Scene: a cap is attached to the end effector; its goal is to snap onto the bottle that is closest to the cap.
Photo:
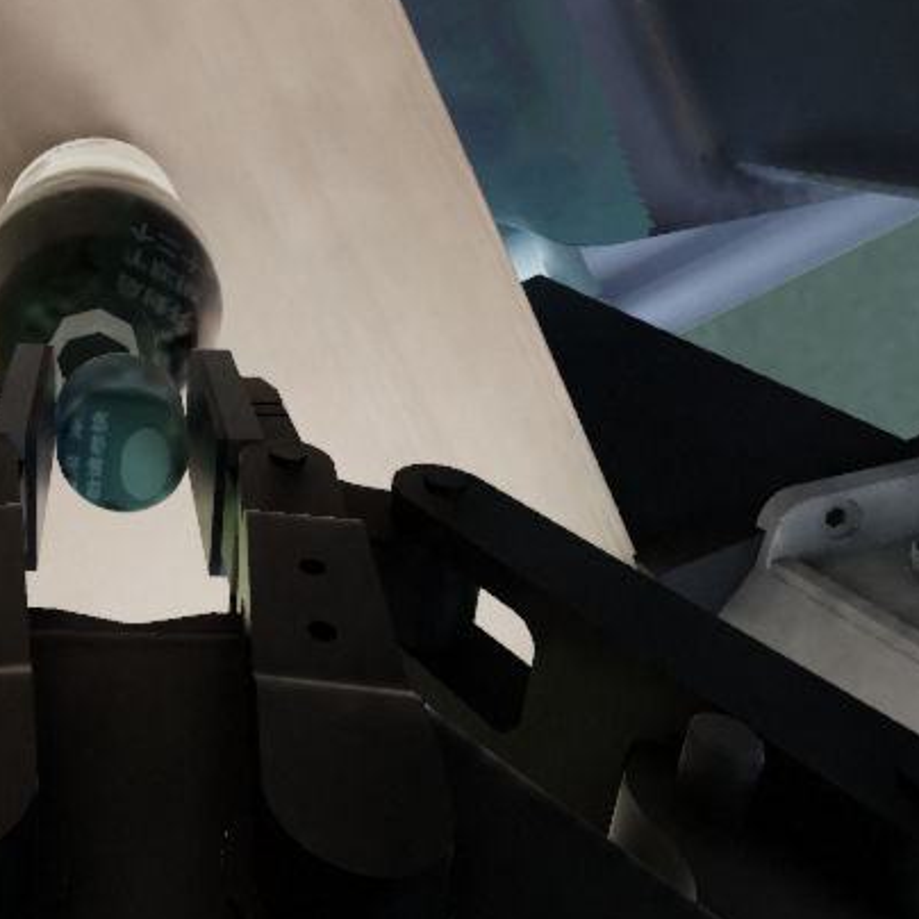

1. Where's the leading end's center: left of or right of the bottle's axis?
right
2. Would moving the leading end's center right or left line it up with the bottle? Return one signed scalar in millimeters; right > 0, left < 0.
-4.6
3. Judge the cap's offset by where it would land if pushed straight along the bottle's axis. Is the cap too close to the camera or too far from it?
Too far
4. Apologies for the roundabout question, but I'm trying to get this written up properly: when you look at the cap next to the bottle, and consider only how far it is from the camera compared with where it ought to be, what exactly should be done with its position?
Move it closer to the camera
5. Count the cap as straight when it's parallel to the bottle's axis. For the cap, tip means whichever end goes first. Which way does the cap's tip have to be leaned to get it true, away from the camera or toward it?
Away
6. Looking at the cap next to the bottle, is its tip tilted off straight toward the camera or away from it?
Its tip is tilted off toward the camera.
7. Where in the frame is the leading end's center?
(120, 413)
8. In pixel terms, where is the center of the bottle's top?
(93, 372)
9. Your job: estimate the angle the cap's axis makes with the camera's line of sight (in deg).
26.6
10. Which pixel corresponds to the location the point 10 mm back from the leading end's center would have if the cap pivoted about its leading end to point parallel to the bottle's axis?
(122, 435)
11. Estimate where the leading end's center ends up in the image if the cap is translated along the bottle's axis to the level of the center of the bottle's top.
(117, 386)
